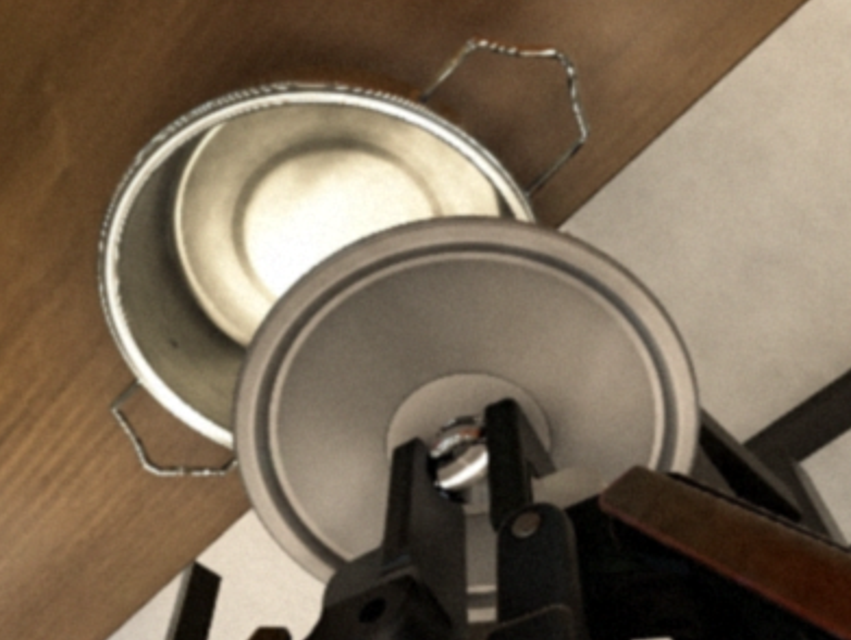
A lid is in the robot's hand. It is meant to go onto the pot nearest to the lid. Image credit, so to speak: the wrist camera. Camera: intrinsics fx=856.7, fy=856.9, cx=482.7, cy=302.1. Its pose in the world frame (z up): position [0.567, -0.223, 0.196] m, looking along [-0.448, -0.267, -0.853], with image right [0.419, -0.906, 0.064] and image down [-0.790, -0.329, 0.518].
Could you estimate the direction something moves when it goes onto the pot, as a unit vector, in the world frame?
[0.00, 0.00, -1.00]
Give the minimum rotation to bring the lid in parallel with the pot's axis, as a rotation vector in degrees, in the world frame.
[5, -7, 0]
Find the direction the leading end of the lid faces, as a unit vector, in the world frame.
[-0.13, -0.08, -0.99]
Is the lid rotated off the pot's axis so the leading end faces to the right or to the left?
Right
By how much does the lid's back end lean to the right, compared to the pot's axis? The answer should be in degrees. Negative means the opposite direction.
-2
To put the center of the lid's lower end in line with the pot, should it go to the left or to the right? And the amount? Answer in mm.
30.1 mm left
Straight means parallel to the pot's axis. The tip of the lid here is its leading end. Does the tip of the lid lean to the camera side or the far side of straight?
It leans to the far side, by 8°.
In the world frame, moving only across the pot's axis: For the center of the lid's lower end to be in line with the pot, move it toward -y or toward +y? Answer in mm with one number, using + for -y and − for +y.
-33.6
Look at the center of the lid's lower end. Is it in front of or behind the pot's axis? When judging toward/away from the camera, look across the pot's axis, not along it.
Behind
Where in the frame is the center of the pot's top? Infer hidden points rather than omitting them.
(330, 303)
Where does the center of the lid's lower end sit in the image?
(464, 424)
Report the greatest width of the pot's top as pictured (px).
460
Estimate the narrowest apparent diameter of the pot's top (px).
386
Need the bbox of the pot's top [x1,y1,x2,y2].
[95, 81, 552, 472]
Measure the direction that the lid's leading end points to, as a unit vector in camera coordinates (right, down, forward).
[-0.04, -0.39, 0.92]
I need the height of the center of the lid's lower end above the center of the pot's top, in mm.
21.8
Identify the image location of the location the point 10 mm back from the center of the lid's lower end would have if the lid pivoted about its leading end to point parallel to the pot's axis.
(466, 456)
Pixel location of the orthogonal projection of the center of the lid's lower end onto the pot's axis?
(320, 359)
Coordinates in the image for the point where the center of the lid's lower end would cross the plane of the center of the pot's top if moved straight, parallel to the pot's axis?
(460, 365)
